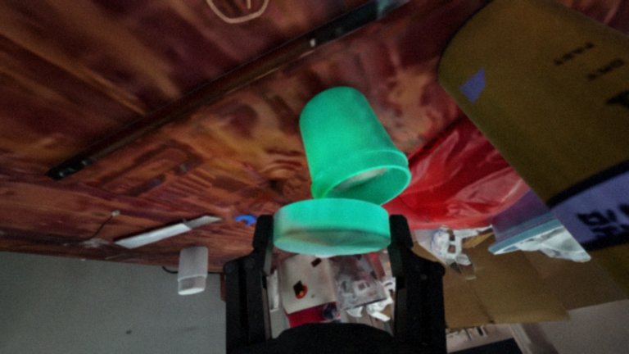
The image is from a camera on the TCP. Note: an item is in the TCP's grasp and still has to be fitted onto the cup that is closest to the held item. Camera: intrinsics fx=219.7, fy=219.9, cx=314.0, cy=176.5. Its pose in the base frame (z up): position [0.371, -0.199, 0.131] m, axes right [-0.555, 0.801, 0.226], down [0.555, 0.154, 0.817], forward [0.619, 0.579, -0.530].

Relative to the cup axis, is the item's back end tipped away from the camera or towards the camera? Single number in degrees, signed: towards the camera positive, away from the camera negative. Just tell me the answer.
-1

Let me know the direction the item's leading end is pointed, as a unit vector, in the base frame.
[-0.20, 0.15, -0.97]

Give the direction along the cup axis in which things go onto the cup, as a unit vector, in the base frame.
[0.00, 0.00, -1.00]

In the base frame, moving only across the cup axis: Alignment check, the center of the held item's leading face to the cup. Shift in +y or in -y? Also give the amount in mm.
+y, 19.4 mm

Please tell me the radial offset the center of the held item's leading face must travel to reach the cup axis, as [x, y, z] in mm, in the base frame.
[-15.8, 19.4, 0.0]

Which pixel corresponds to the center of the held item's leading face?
x=330, y=219

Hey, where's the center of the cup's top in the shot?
x=364, y=194

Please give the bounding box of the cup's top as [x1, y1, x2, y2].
[318, 164, 411, 215]

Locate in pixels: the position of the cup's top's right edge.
x=411, y=178

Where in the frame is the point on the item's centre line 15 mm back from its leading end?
x=331, y=245

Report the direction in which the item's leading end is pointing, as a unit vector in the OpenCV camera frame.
[0.01, -0.88, 0.47]

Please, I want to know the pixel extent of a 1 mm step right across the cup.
1.6

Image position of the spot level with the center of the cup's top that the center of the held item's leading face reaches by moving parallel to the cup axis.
x=325, y=203
